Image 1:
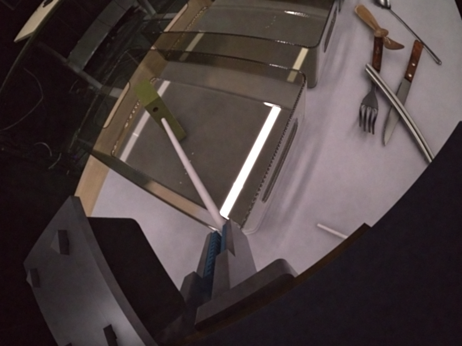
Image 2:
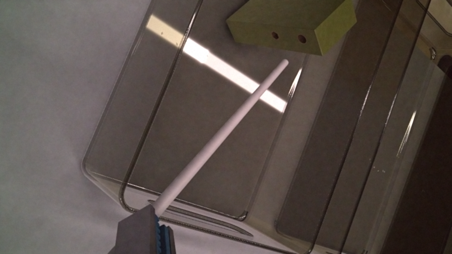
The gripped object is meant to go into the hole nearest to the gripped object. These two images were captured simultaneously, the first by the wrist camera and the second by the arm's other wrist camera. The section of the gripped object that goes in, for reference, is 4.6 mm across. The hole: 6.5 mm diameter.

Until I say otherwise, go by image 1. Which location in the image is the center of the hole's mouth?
(155, 109)

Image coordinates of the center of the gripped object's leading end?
(163, 119)

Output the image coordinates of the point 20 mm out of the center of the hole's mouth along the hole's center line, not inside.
(163, 121)

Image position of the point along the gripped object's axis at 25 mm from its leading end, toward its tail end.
(171, 134)

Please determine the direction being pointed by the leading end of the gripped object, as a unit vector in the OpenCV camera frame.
[-0.49, -0.71, 0.51]

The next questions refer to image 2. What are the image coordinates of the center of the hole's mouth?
(302, 39)

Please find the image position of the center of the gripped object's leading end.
(286, 61)

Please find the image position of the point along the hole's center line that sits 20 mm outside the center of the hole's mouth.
(282, 57)

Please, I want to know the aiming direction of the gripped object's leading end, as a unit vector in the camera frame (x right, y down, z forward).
[0.57, -0.65, 0.50]

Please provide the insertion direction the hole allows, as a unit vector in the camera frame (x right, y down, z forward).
[0.67, -0.66, 0.35]

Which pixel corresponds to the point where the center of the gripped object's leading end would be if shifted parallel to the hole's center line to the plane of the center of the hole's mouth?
(306, 41)

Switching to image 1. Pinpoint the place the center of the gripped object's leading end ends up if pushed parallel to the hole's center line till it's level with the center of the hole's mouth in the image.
(155, 107)

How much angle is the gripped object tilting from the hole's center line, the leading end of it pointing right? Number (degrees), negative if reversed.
3

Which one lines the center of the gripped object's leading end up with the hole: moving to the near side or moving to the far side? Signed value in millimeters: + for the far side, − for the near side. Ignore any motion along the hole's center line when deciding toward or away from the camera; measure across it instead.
3.4

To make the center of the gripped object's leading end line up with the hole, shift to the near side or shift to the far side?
far side

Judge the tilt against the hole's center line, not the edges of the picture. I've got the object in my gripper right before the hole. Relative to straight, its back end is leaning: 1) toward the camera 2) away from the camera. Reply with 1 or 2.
1

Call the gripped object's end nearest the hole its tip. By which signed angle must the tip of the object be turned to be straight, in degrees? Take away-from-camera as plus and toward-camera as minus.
-9°
